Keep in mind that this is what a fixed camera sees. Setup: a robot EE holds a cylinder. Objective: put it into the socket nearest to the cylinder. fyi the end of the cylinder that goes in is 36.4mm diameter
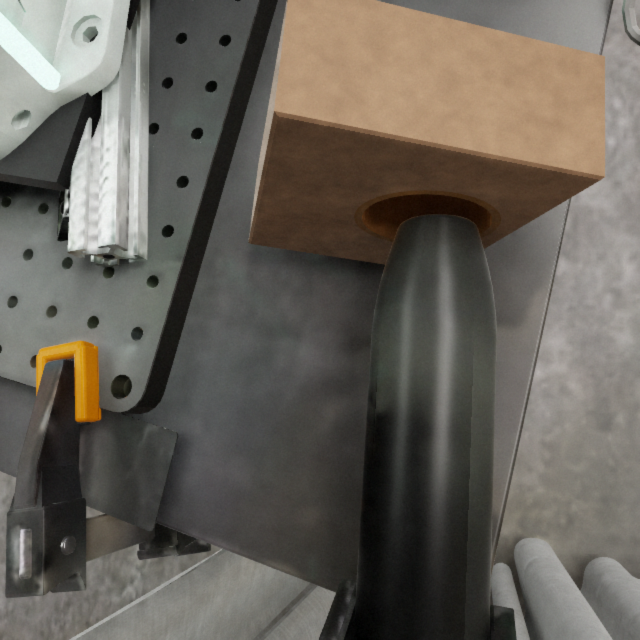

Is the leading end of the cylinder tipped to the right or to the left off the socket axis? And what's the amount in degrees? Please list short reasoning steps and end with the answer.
Leading end at [437, 224]
50 mm back along its center line: [430, 378]
If it were straight, that would be at [428, 377]
The difference has a component of 2.8 px to the right
At about 3.28 px/mm, that's 2.8 / 3.28 = 0.9 mm
Its rear end leans asin(0.9 / 50) = 1° that way, so its leading end points to the left
So: 1° left
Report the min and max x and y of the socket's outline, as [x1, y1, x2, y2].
[362, 194, 492, 243]
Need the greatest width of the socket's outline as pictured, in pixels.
130
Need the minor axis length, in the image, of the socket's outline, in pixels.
49
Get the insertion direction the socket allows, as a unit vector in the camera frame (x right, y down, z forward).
[0.10, -0.98, 0.18]
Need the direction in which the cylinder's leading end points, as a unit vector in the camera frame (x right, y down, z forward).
[0.07, -0.99, 0.11]
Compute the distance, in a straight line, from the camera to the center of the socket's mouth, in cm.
17.8 cm
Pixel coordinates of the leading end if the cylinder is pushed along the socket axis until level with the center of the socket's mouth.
[437, 221]
